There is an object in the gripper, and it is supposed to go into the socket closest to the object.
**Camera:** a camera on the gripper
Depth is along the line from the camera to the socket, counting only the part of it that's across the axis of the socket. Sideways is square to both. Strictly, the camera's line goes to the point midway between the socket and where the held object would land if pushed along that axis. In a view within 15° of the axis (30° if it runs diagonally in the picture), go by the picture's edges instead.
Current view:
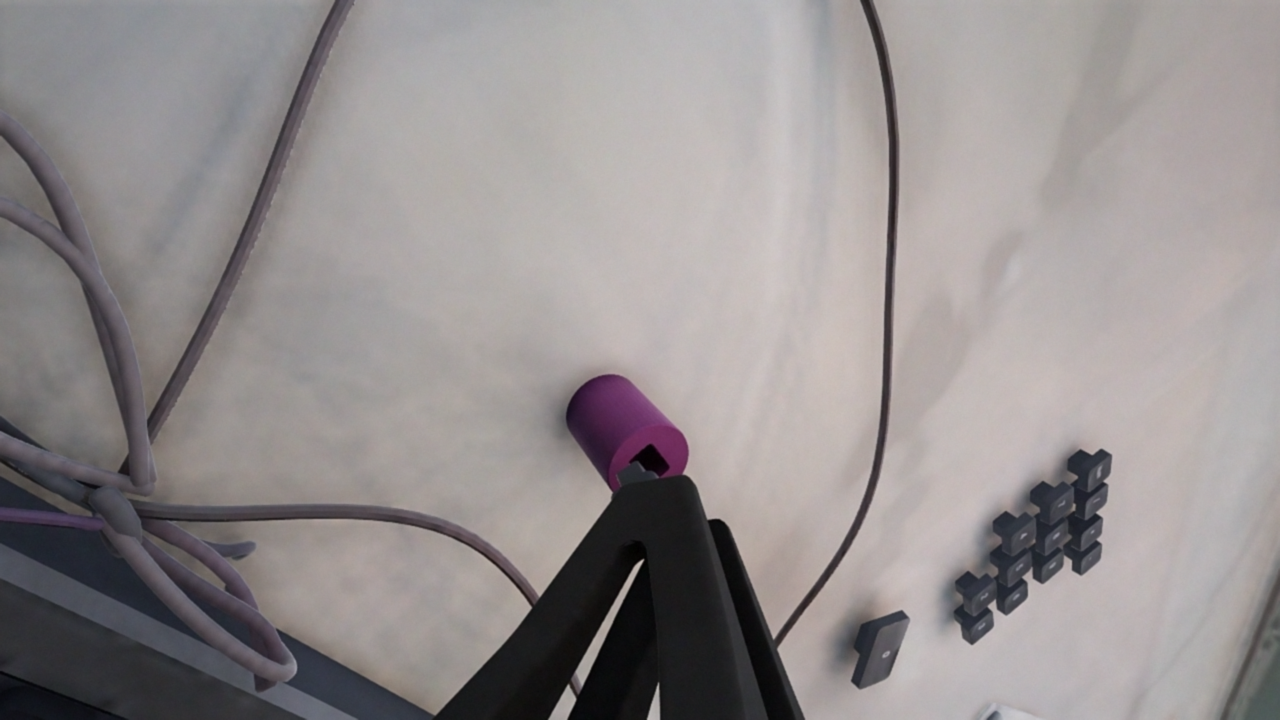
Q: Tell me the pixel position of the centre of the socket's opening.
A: (649, 464)
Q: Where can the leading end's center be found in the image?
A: (635, 478)
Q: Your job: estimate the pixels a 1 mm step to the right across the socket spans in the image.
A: 4.5
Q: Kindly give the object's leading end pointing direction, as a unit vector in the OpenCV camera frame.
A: [-0.31, -0.49, 0.81]
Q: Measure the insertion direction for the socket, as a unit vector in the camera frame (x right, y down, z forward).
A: [-0.44, -0.40, 0.81]
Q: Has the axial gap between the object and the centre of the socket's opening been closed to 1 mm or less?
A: No
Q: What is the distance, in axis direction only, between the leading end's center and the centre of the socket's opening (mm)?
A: 4.9
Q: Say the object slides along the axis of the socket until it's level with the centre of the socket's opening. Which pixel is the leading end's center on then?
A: (625, 466)
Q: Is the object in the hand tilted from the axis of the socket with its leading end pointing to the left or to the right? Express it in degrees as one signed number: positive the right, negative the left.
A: 9
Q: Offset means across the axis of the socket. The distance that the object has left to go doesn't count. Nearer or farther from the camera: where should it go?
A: farther
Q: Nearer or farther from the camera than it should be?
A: nearer
